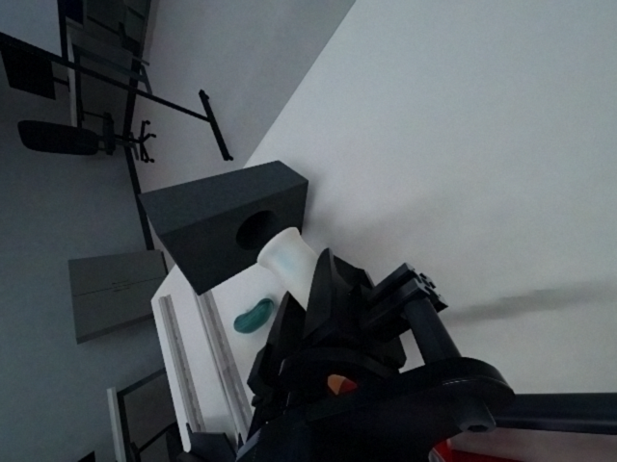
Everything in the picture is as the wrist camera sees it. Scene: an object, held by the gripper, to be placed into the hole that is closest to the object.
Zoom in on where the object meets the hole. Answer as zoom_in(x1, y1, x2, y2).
zoom_in(190, 130, 360, 300)
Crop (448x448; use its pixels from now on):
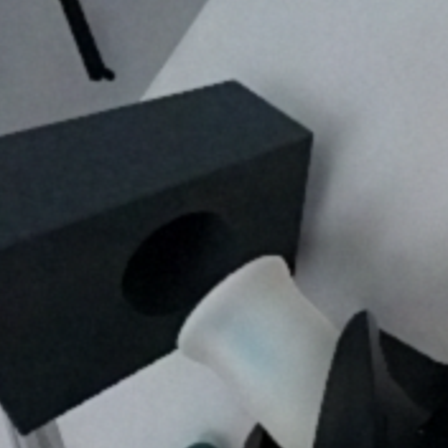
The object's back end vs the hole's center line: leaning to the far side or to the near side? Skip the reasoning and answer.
Far side
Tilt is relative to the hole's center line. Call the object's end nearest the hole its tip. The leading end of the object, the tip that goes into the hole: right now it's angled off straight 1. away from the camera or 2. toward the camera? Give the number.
2
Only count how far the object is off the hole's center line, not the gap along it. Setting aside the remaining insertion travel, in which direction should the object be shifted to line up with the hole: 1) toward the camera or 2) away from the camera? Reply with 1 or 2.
2
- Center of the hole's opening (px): x=183, y=266
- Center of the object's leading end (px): x=231, y=303
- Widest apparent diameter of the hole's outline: 132 px
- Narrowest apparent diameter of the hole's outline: 81 px
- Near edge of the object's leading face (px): x=215, y=285
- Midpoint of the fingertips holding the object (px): x=349, y=389
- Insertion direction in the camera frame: [-0.67, -0.58, 0.46]
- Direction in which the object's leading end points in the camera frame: [-0.69, -0.68, 0.25]
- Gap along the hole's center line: 23.5 mm
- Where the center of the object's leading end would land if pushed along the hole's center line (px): x=174, y=243
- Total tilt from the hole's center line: 13°
